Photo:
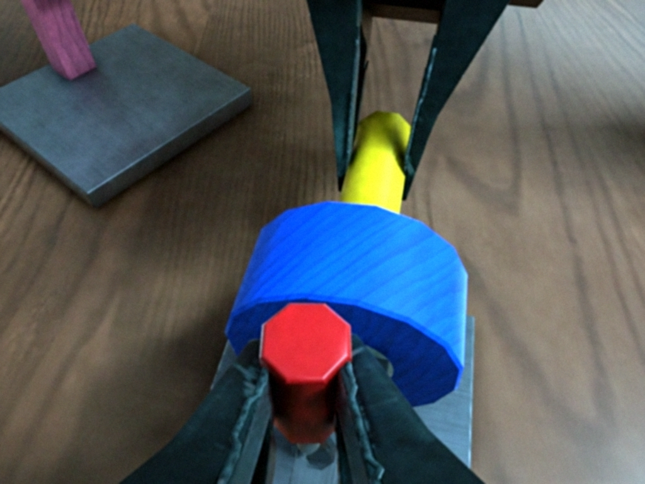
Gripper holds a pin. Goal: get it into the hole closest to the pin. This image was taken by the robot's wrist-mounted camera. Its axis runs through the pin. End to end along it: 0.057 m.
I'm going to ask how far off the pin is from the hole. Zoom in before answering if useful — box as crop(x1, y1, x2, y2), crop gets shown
crop(270, 384, 370, 484)
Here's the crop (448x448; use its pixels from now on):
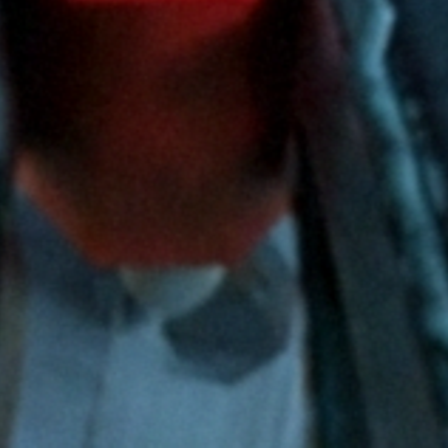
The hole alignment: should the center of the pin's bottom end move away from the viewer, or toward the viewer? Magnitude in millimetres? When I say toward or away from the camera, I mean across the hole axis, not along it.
0.3 mm away
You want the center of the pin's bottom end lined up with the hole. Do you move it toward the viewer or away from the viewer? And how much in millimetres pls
0.3 mm away
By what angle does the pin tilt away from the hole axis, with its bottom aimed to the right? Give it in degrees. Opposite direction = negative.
-1
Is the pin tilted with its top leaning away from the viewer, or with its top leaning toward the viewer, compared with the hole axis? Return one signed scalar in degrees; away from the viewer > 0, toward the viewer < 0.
2
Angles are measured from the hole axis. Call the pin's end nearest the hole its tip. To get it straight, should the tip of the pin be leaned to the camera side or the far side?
Lean it 2° to the far side.
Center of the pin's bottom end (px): (172, 294)
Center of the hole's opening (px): (216, 297)
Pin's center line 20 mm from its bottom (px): (169, 164)
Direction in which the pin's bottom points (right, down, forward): [-0.01, 0.64, 0.77]
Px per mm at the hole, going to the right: 17.6
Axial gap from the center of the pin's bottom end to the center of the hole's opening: 2.1 mm
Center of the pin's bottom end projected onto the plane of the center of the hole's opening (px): (173, 305)
